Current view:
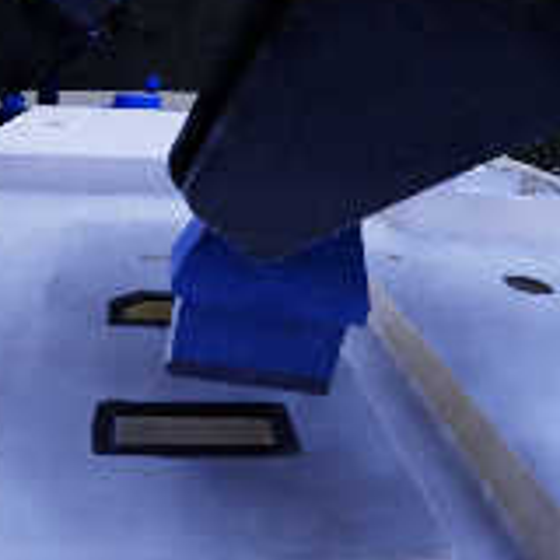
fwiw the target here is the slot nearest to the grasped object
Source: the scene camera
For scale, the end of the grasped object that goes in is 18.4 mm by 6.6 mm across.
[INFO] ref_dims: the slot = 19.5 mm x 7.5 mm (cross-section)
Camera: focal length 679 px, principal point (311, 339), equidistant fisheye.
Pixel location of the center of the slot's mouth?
(194, 427)
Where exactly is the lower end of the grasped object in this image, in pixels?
(245, 373)
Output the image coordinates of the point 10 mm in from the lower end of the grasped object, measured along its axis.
(264, 291)
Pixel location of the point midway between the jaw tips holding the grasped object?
(217, 224)
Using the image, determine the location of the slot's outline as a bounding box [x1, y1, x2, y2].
[112, 410, 278, 444]
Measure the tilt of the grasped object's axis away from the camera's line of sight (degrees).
66
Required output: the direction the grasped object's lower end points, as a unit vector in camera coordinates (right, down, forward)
[-0.25, 0.91, 0.34]
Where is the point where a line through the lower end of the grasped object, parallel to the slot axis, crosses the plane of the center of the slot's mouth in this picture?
(239, 433)
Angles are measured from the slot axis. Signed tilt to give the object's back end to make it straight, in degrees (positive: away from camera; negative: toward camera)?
-3°
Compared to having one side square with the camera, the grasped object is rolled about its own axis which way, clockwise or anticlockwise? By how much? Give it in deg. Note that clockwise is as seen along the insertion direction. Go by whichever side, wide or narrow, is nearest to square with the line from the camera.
13° anticlockwise
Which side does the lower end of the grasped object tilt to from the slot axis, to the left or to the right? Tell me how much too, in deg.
7° left
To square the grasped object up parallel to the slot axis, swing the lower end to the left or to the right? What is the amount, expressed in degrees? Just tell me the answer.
7° right
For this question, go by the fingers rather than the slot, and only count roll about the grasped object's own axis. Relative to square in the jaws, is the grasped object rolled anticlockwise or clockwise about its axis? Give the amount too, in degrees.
6° clockwise
